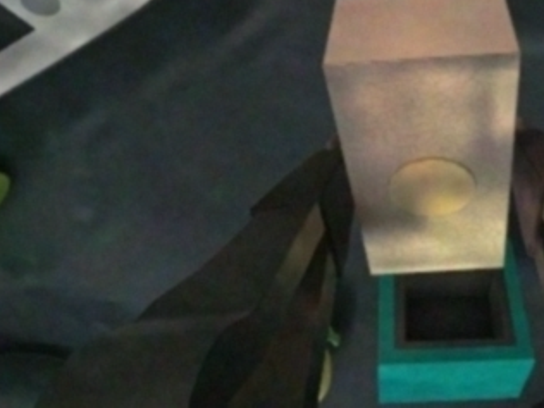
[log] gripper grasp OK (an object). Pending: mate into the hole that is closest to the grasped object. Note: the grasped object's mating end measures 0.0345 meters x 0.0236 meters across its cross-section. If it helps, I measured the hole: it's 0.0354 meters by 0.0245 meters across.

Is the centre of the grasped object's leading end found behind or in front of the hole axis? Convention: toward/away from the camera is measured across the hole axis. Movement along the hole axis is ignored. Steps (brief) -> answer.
Leading end at [435, 231], hole at [452, 305]
Gap along the axis ≈ 62.1 mm
Pushed straight in, it lands at [424, 331]
Its miss has a component of 30.5 px toward the viewer
Scale that way ≈ 2.75 px/mm
Offset = 30.5 / 2.75 = 11.1 mm
Final answer: In front

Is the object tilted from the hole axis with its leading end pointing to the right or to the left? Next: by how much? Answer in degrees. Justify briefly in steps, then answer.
Leading end at [435, 231]
50 mm back along its center line: [425, 97]
If it were straight, that would be at [450, 99]
The difference has a component of 24.9 px to the left
At about 4.66 px/mm, that's 24.9 / 4.66 = 5.3 mm
Its rear end leans asin(5.3 / 50) = 6° that way, so its leading end points to the right
Final answer: 6 degrees right

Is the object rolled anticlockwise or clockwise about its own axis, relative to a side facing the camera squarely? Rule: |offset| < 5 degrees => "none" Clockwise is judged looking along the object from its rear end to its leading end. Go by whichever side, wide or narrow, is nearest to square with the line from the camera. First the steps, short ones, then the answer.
Across its leading end, its midline runs from [373, 235] to [497, 228]
Square to the camera, that would run from [373, 236] to [497, 227]
So it's rolled about 1° clockwise
Final answer: none
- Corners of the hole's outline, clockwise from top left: [403, 275], [494, 273], [504, 338], [405, 341]
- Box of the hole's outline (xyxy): [403, 273, 504, 341]
